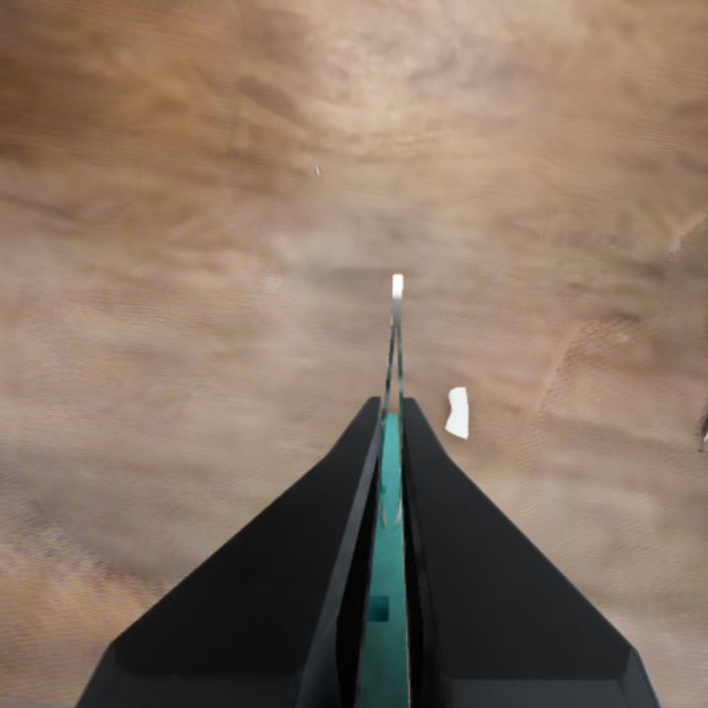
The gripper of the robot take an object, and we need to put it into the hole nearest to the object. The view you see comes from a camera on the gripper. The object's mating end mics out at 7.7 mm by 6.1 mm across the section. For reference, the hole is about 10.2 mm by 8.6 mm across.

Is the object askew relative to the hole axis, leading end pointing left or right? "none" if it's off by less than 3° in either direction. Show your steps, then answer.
Leading end at [389, 525]
50 mm back along its center line: [393, 390]
If it were straight, that would be at [396, 371]
The difference has a component of 2.6 px left
At about 3.76 px/mm, that's 2.6 / 3.76 = 0.7 mm
Its back end leans asin(0.7 / 50) = 1° that way, so its leading end points right
Answer: none

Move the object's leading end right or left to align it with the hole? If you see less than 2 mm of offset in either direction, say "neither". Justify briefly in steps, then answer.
Leading end at [389, 525], hole at [372, 608]
Gap along the axis ≈ 29.2 mm
Pushed straight in, it lands at [386, 603]
Its miss has a component of 13.1 px right
Scale that way ≈ 3.16 px/mm
Offset = 13.1 / 3.16 = 4.1 mm
Answer: left

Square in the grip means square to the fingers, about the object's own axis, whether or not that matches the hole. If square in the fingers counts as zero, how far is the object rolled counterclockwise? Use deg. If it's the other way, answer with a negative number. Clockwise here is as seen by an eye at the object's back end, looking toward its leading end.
1

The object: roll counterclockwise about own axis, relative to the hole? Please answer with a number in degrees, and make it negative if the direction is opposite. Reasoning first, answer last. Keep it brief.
Across its leading end, its midline runs from [381, 525] to [397, 525]
Matched to the hole, that would run from [381, 525] to [397, 525]
So it's rolled about 0°
Answer: 0

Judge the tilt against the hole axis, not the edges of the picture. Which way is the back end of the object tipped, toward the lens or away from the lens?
Toward the lens

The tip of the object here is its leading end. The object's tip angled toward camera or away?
away

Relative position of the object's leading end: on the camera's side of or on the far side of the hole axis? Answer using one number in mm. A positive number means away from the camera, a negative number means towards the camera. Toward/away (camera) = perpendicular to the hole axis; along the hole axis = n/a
1.8

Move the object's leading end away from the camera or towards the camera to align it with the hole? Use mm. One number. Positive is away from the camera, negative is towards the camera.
-1.8

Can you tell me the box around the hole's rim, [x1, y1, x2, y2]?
[355, 595, 389, 621]

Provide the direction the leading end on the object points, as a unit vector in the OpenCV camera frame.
[-0.04, 0.91, 0.41]

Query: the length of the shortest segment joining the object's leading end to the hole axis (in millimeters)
4.5 mm
